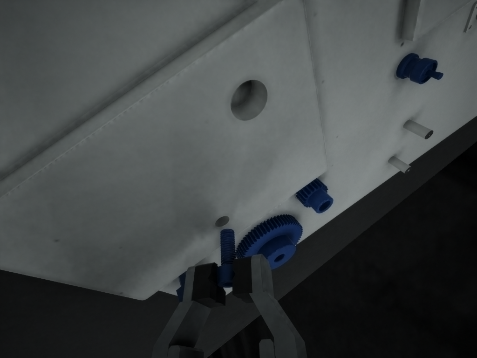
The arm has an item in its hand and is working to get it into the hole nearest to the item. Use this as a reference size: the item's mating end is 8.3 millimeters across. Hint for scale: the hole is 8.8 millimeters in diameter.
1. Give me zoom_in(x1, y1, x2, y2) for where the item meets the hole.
zoom_in(180, 190, 280, 290)
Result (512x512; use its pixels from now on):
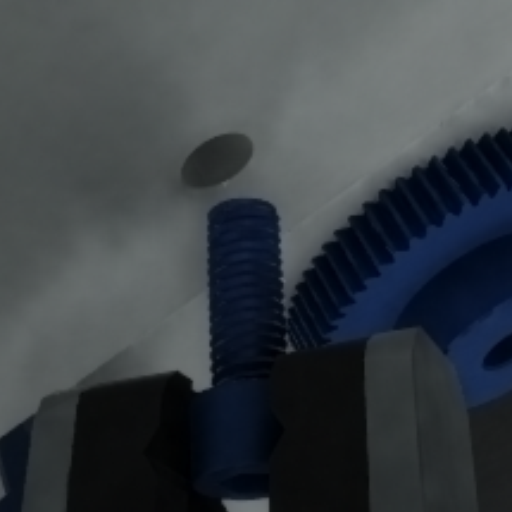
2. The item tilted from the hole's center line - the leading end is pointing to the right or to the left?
Right
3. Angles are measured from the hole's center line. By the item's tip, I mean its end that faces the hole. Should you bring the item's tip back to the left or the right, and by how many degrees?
The left, 23°
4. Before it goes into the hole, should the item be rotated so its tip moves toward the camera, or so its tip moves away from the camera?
It should be rotated so its tip moves away from the camera.
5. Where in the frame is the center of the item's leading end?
(243, 214)
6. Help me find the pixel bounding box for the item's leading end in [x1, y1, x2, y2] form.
[207, 197, 279, 230]
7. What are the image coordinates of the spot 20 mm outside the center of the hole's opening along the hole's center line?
(293, 301)
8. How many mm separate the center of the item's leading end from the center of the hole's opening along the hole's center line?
7 mm
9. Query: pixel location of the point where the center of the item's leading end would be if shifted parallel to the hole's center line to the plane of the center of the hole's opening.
(219, 170)
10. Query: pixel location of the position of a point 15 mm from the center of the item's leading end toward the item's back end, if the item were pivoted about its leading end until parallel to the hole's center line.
(302, 323)
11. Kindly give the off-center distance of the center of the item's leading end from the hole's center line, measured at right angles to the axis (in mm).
2
